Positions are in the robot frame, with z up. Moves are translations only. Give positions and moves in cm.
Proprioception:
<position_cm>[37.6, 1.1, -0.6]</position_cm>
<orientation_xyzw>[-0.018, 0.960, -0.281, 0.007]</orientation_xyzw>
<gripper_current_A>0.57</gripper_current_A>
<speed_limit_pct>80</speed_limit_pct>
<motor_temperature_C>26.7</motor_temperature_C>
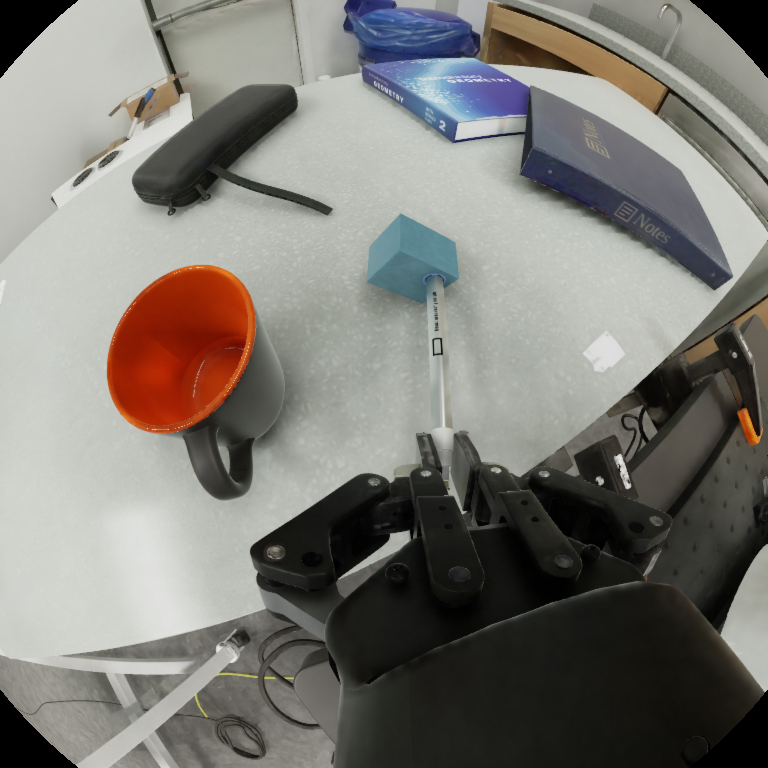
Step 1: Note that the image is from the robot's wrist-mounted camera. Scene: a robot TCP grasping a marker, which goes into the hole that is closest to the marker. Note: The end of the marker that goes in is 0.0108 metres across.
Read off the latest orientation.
[-0.018, 0.960, -0.281, 0.007]
